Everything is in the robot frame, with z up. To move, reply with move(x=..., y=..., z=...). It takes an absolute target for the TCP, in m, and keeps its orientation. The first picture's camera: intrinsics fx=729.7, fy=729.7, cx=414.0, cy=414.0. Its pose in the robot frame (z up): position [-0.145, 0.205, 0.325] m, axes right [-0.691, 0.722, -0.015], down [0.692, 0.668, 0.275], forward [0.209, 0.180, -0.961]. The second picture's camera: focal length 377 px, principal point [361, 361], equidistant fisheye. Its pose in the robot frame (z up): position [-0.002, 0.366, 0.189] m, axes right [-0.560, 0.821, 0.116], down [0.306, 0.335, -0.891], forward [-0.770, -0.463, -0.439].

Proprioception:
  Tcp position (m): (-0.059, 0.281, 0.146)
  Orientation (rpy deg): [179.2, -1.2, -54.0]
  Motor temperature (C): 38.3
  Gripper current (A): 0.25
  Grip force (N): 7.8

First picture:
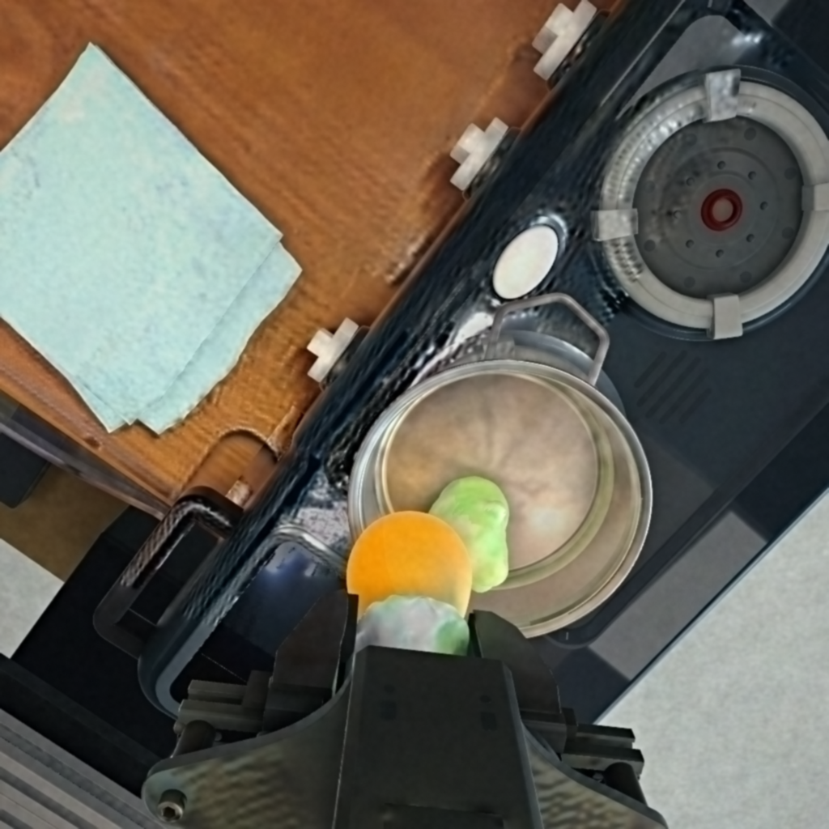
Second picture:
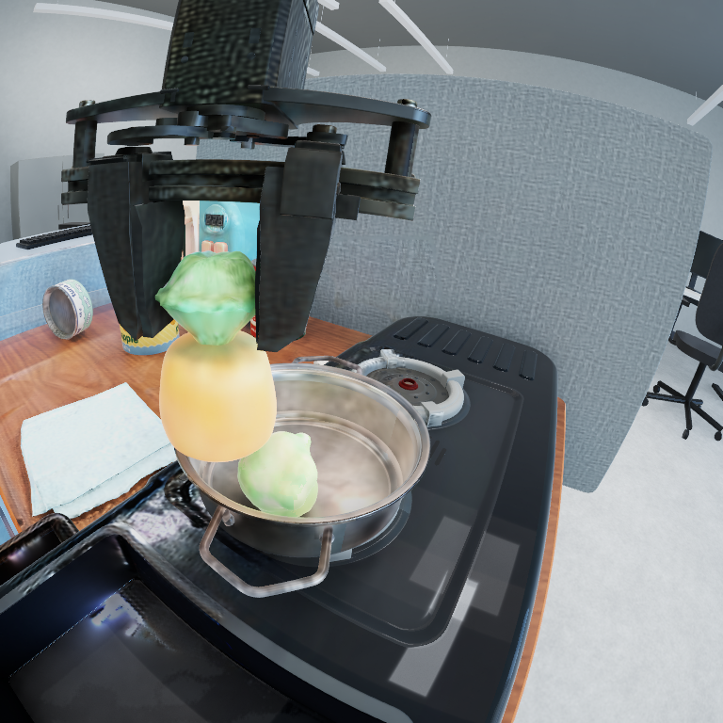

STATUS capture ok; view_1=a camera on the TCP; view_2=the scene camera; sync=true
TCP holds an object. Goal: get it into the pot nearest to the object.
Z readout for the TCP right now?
0.146 m
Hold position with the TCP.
move(x=-0.059, y=0.281, z=0.146)
